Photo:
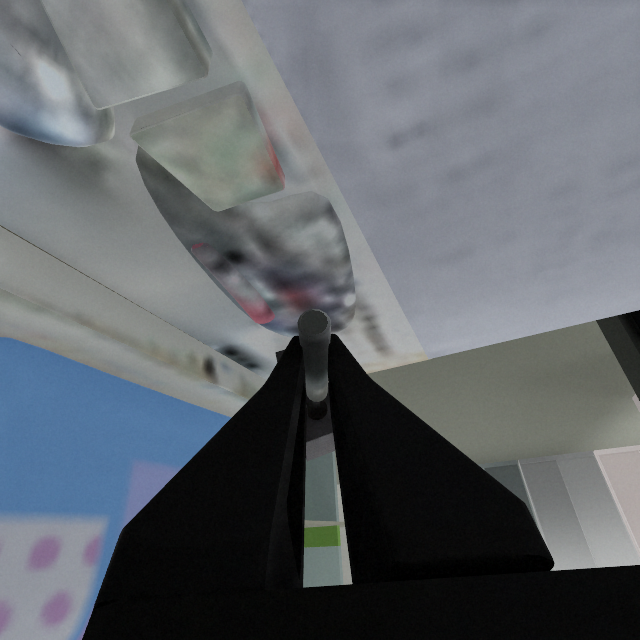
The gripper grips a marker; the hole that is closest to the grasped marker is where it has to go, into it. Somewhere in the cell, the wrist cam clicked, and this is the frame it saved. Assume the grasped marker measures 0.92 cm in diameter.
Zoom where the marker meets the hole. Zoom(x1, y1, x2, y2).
zoom(240, 330, 340, 430)
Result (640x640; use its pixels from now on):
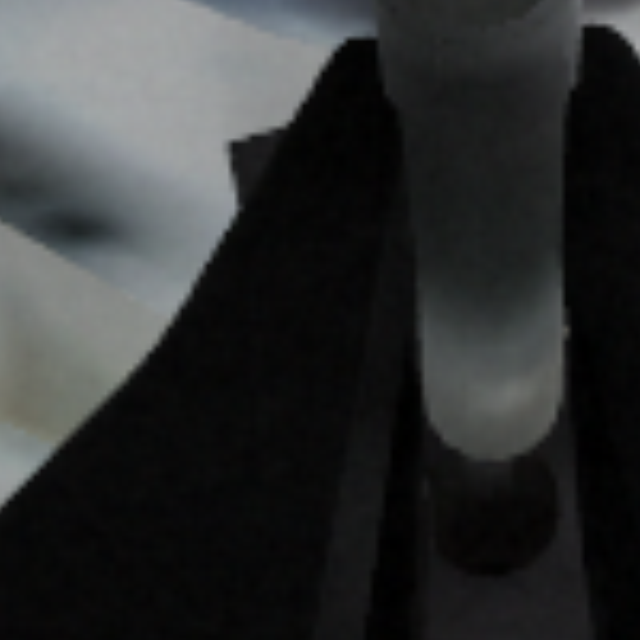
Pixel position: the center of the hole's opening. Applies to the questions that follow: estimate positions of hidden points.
(489, 505)
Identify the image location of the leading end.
(492, 397)
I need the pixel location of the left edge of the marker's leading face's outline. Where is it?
(424, 397)
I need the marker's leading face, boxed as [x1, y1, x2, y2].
[425, 331, 559, 464]
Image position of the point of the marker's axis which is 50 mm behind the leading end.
(480, 96)
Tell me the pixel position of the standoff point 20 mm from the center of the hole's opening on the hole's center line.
(489, 408)
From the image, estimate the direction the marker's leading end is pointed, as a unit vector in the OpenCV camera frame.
[0.00, 0.47, 0.88]
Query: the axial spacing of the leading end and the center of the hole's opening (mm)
15.3 mm
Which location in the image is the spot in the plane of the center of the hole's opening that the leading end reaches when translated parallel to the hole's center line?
(492, 471)
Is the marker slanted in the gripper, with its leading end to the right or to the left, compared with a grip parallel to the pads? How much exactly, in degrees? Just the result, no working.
0 deg
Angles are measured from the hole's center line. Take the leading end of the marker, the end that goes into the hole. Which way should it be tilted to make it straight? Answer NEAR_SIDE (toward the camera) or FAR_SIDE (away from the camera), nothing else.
NEAR_SIDE
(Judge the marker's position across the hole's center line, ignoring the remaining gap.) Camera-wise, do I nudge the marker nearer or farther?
nearer
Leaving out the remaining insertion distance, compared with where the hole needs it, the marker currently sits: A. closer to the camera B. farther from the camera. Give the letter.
B
